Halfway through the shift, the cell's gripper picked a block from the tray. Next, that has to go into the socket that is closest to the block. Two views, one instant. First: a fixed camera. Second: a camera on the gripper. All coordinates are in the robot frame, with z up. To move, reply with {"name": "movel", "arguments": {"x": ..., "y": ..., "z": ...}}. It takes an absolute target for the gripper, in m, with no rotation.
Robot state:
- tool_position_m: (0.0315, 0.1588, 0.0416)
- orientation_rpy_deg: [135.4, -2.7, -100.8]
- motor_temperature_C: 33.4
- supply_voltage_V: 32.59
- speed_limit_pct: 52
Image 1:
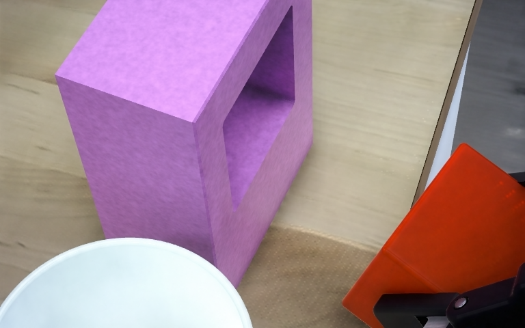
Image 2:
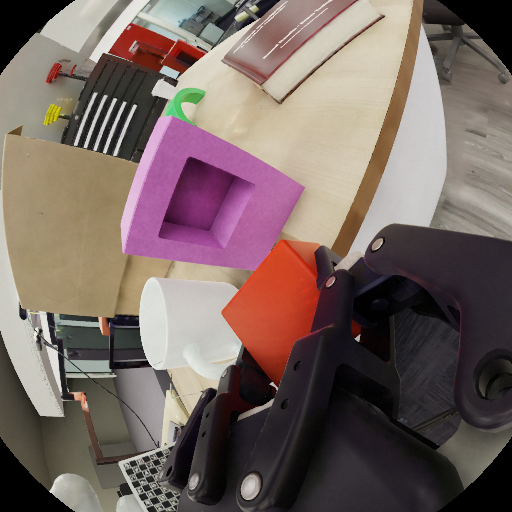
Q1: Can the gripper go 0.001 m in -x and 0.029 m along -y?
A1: {"name": "movel", "arguments": {"x": 0.0305, "y": 0.1298, "z": 0.0416}}
